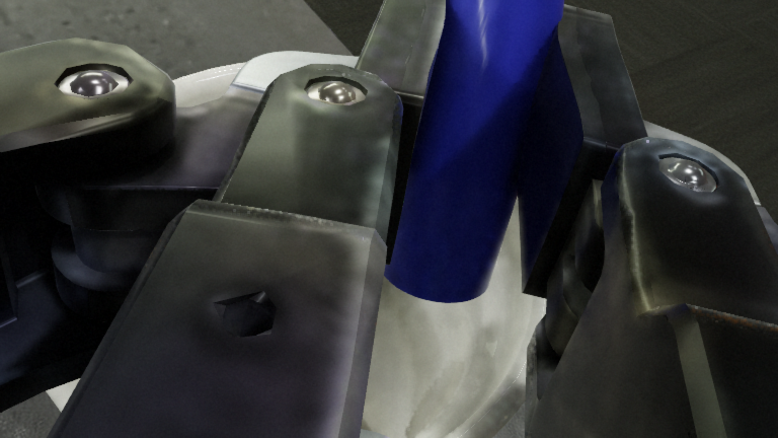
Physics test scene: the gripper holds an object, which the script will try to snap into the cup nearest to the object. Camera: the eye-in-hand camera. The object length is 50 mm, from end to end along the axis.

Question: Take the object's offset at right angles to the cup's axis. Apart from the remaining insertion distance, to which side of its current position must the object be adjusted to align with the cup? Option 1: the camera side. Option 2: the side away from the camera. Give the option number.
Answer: 2
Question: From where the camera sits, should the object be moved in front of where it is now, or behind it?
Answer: behind
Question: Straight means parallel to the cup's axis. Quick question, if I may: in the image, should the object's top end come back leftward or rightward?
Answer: It should come back 2° leftward.
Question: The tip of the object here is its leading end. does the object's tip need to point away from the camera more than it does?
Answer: yes
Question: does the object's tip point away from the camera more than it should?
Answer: no
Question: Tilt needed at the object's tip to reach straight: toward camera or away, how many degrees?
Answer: Away, 25°
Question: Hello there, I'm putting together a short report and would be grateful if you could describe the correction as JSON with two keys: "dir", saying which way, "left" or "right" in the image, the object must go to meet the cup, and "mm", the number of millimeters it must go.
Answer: {"dir": "left", "mm": 22}
